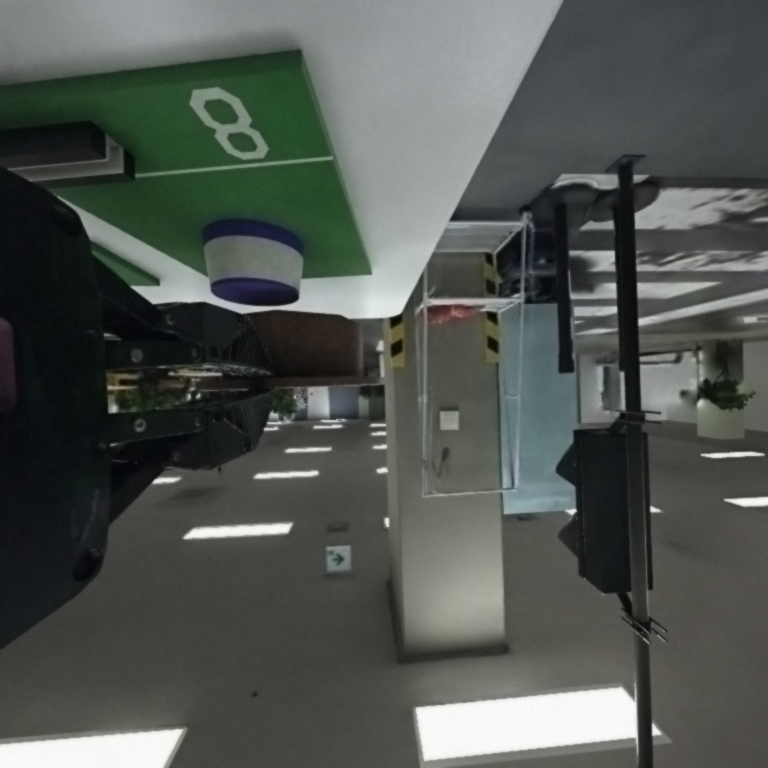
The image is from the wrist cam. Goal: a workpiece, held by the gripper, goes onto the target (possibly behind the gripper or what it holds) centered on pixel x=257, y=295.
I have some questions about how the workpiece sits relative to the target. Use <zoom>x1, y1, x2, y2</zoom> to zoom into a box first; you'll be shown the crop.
<zoom>160, 200, 430, 470</zoom>
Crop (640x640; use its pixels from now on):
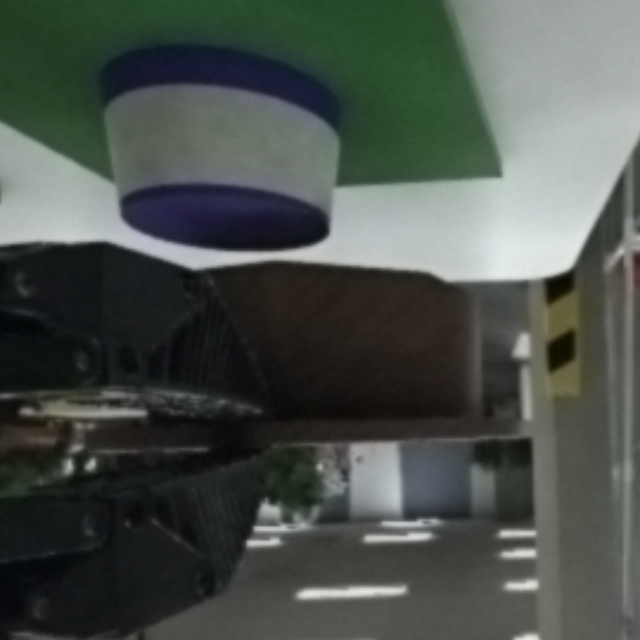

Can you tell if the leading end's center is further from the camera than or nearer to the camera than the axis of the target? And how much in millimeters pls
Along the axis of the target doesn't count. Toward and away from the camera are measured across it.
Unclear from this view: somewhere between 13.0 mm further and 24.0 mm further. I'd look again from closer, or from another side.

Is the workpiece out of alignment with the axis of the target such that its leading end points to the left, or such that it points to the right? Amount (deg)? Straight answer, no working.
Left, 0.6°

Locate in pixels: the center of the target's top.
x=230, y=227

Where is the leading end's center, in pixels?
x=314, y=299

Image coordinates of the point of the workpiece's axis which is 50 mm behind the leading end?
x=320, y=444

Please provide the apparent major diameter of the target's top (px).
209 px

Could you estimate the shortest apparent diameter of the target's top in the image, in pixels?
55 px

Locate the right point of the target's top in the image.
x=330, y=233

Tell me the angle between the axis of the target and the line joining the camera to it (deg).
74.2°

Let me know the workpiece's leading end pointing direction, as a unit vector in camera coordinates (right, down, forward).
[-0.04, -1.00, 0.00]

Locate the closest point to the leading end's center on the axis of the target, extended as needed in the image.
x=231, y=283

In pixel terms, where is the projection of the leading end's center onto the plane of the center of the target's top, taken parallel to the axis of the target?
x=313, y=249

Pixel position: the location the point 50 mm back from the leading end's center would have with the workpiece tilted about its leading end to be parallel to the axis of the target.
x=318, y=444
